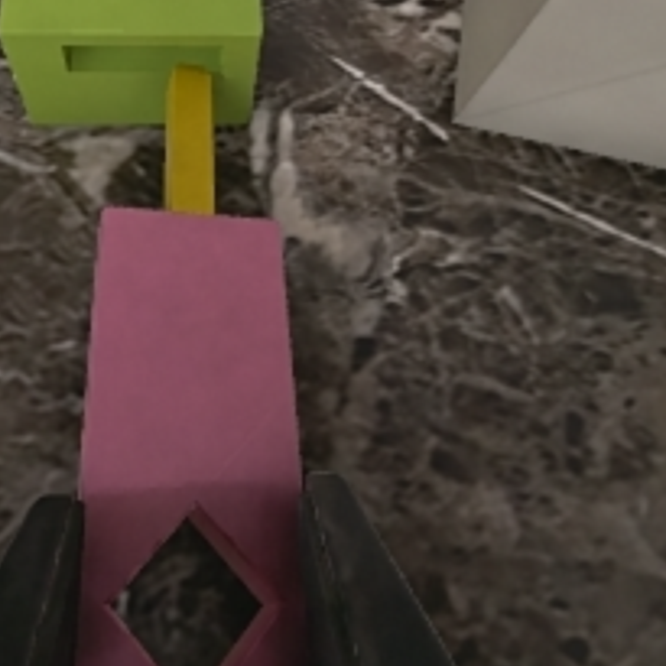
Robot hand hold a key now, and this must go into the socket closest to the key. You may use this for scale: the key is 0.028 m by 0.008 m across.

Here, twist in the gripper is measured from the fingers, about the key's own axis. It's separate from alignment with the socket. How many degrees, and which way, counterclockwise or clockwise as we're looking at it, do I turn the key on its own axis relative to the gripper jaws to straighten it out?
12 degrees counterclockwise
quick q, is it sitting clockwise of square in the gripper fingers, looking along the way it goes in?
yes
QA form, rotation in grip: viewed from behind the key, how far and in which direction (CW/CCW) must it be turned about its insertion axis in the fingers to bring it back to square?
12° CCW
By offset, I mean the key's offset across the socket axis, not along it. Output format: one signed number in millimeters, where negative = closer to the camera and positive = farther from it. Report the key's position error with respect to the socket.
2.3
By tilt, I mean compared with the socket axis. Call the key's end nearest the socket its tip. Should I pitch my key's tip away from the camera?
No.
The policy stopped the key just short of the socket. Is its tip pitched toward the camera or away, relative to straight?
Its tip is pitched away from the camera.
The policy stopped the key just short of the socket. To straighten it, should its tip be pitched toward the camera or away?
Its tip should be pitched toward the camera.
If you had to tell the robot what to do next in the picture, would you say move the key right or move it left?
I'd say move it left.
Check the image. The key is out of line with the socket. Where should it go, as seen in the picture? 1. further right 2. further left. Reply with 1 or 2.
2
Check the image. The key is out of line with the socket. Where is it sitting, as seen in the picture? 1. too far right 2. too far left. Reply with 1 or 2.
1
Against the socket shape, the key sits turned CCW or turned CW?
CW
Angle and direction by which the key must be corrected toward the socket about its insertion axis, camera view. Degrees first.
11° counterclockwise
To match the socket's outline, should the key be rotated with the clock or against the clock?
against
